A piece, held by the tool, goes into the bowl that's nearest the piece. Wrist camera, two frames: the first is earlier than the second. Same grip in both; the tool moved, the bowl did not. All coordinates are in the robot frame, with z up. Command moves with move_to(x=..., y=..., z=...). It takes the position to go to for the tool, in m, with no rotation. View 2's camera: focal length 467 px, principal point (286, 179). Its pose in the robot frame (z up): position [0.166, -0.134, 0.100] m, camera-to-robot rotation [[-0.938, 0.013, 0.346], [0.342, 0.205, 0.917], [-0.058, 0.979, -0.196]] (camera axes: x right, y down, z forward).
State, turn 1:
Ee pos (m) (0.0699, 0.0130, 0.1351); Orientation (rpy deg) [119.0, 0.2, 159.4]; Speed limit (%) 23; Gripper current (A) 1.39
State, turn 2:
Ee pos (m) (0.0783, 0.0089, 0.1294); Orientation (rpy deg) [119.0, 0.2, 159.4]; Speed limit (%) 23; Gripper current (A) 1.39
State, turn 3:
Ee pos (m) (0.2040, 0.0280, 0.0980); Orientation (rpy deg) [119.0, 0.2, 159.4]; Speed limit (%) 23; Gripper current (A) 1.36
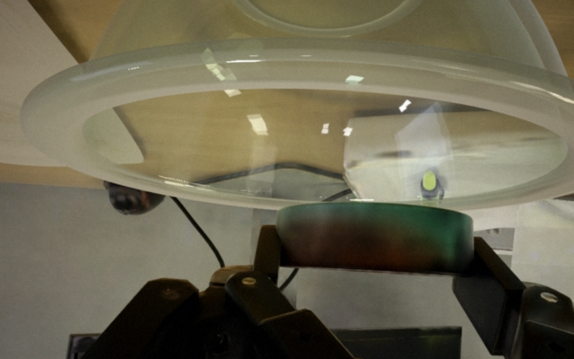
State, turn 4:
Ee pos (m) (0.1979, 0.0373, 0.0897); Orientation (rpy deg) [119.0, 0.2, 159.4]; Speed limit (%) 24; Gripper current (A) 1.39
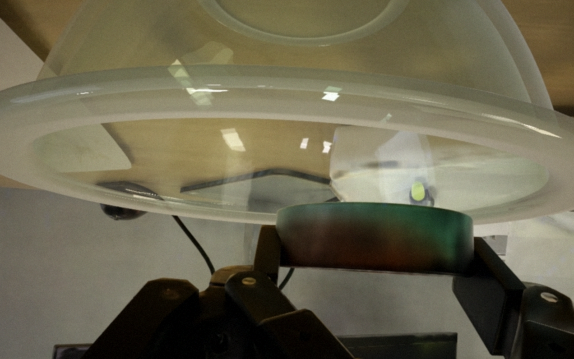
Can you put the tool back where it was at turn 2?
move_to(x=0.0783, y=0.0089, z=0.1294)

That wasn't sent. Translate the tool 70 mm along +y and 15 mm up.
move_to(x=0.1979, y=0.1073, z=0.1047)
